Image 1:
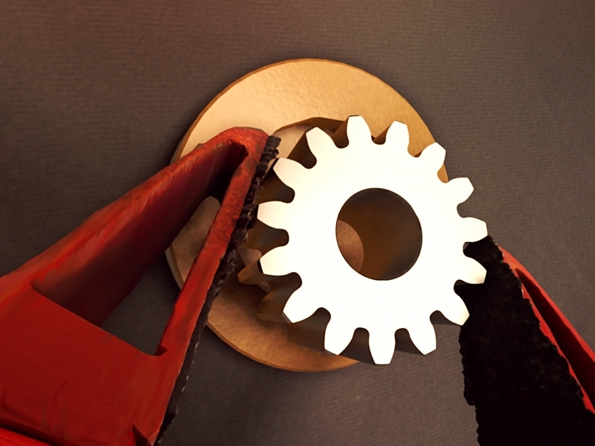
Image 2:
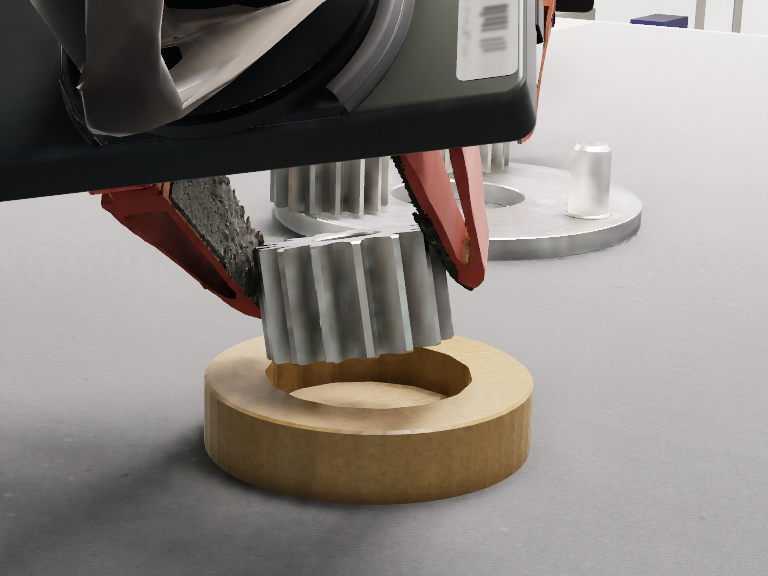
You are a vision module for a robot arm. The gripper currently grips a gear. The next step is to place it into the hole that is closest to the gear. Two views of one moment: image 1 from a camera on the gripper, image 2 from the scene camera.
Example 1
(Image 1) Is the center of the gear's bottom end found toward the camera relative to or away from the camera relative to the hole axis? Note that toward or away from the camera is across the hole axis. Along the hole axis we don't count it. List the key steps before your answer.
Image 1: leading end at [330, 252], hole at [328, 216]
Image 2: leading end at [361, 347], hole at [369, 372]
Let g be the gap along the axis, d the offset away from image 1's camera, and s the offset downward in image 1
s ≈ 8.3 mm
In image 1 it looks 0.5 mm out along the axis: 0.43 g + 0.9 d - 0.08 s = 0.5
In image 2 it looks 5.6 mm out along the axis: 0.95 g + 0.04 d - 0.32 s = 5.6
Solving: g = 8.8 mm, d = -2.9 mm
Final answer: toward
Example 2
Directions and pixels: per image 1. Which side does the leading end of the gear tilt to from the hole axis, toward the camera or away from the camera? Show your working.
Leading end at [330, 252]
20 mm back along its center line: [367, 238]
If it were straight, that would be at [380, 260]
The difference has a component of 12.8 px toward the camera
At about 4.84 px/mm, that's 12.8 / 4.84 = 2.6 mm
Its tail end leans asin(2.6 / 20) = 7° that way, so its leading end points away from the camera
Final answer: away
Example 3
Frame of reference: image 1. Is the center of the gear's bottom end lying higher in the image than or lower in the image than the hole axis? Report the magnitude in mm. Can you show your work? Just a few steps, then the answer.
Leading end at [330, 252], hole at [328, 216]
Gap along the axis ≈ 8.9 mm
Pushed straight in, it lands at [314, 249]
Its miss has a component of 34.4 px down in the image
Scale that way ≈ 4.14 px/mm
Offset = 34.4 / 4.14 = 8.3 mm
Final answer: 8.3 mm lower
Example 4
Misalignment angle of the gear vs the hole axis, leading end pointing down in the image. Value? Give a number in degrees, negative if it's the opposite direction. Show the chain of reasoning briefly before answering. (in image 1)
Leading end at [330, 252]
20 mm back along its center line: [367, 238]
If it were straight, that would be at [380, 260]
The difference has a component of 21.5 px up in the image
At about 5.61 px/mm, that's 21.5 / 5.61 = 3.8 mm
Its tail end leans asin(3.8 / 20) = 11° that way, so its leading end points down in the image
Final answer: +11
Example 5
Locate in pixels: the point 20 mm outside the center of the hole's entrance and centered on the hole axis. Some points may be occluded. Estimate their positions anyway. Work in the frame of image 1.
[372, 216]
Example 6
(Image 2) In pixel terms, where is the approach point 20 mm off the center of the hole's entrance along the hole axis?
[371, 289]
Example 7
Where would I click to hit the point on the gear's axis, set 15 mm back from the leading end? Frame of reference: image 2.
[352, 281]
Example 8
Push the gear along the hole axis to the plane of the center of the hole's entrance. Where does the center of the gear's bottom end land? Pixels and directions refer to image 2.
[360, 384]
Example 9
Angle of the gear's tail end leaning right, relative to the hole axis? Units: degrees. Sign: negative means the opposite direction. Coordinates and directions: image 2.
-9
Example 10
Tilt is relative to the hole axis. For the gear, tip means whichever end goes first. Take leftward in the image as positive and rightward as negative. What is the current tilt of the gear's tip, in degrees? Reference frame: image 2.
-9°
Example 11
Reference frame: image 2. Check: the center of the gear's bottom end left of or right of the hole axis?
left
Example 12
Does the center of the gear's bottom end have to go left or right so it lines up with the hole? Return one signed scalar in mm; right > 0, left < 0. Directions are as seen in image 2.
+2.0
